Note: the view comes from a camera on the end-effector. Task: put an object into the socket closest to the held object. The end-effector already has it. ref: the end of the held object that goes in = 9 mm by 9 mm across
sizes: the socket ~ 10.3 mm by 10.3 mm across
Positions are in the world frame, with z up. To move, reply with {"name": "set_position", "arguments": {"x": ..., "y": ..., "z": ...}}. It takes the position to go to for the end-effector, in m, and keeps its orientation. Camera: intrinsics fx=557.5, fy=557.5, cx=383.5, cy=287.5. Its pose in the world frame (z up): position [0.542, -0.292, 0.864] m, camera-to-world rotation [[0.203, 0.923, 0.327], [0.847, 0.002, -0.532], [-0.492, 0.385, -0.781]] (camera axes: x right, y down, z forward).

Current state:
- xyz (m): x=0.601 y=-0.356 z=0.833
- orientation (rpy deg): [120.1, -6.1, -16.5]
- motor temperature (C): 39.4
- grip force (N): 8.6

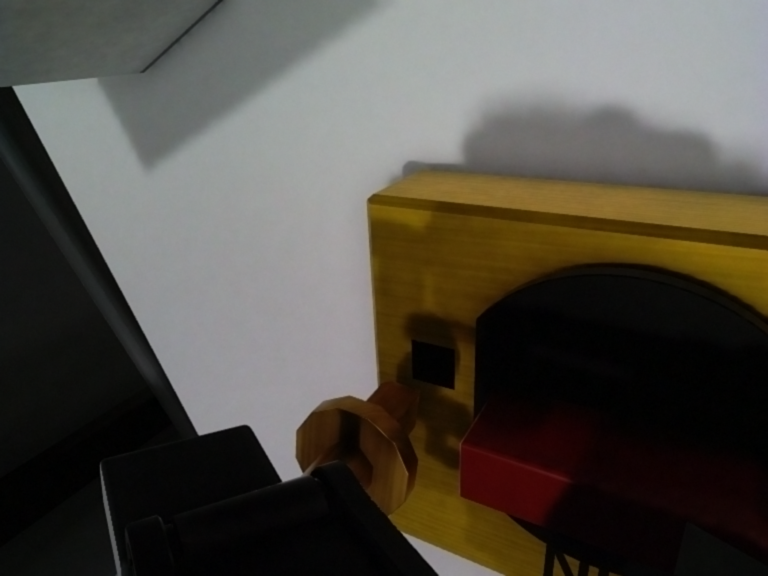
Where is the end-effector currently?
x=0.601 y=-0.356 z=0.833
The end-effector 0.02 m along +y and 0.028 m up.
{"name": "set_position", "arguments": {"x": 0.601, "y": -0.336, "z": 0.861}}
